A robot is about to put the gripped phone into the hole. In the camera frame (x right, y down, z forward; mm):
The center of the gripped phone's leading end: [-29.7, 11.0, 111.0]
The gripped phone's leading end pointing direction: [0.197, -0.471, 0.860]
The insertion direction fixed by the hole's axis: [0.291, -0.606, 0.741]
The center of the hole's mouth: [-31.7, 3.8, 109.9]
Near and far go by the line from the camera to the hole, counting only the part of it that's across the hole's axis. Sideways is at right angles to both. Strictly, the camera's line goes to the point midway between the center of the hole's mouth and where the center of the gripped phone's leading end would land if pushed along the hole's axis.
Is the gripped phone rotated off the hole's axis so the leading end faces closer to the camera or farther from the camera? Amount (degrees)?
farther, 12°
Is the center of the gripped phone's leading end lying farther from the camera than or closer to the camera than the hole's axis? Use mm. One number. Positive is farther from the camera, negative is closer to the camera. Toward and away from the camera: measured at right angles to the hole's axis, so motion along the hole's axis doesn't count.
+3.4
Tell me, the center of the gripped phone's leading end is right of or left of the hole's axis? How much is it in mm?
right, 6.0 mm
